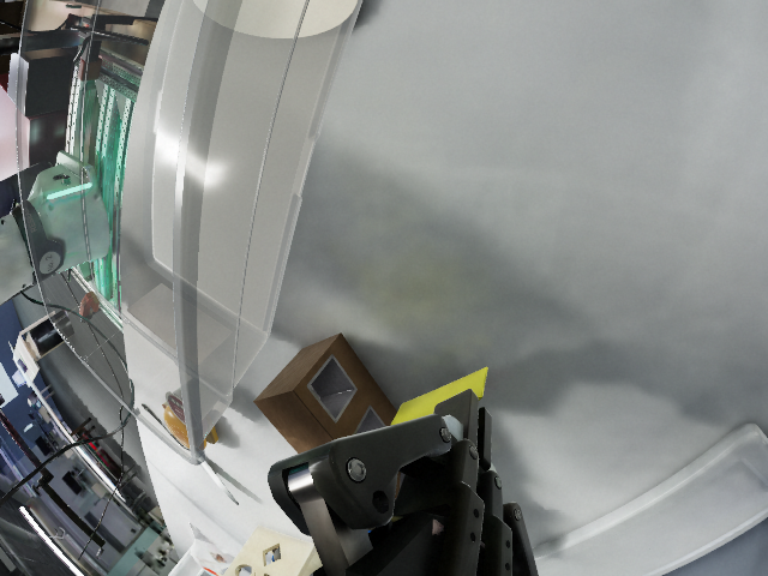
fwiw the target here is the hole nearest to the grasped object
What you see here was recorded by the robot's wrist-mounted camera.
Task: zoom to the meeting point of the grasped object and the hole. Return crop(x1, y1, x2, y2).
crop(260, 296, 540, 576)
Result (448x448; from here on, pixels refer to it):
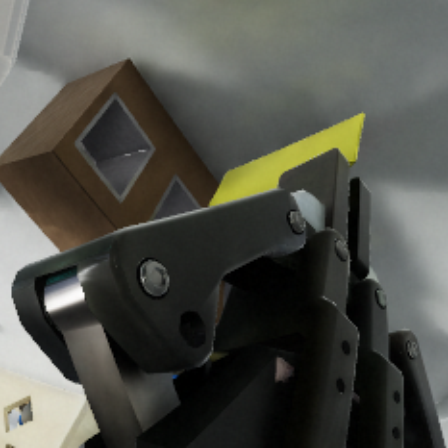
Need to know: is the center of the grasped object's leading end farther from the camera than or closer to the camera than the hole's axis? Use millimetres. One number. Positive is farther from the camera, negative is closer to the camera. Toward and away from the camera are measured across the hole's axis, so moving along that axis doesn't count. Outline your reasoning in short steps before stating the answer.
Leading end at (233, 218), hole at (180, 225)
Gap along the axis ≈ 33.4 mm
Pushed straight in, it lands at (165, 229)
Its miss has a component of 15.2 px closer to the camera
Scale that way ≈ 1.57 px/mm
Offset = 15.2 / 1.57 = 9.7 mm
So: -9.7
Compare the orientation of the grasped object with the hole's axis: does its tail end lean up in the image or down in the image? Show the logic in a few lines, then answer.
Leading end at (233, 218)
50 mm back along its center line: (353, 175)
If it were straight, that would be at (357, 191)
The difference has a component of 16.8 px up in the image
At about 2.98 px/mm, that's 16.8 / 2.98 = 5.6 mm
Its tail end leans asin(5.6 / 50) = 6° that way, so its leading end points down in the image
So: Up
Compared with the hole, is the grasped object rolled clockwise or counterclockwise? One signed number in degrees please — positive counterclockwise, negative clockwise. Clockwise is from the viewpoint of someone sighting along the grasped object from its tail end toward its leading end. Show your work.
Across its leading end, its midline runs from (214, 193) to (251, 241)
Matched to the hole, that would run from (213, 195) to (252, 239)
So it's rolled about 6° clockwise
So: -6
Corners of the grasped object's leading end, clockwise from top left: (226, 171), (261, 218), (240, 267), (201, 217)
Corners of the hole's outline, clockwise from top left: (176, 179), (208, 221), (184, 272), (147, 229)
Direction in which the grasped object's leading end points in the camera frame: [-0.75, 0.47, 0.46]
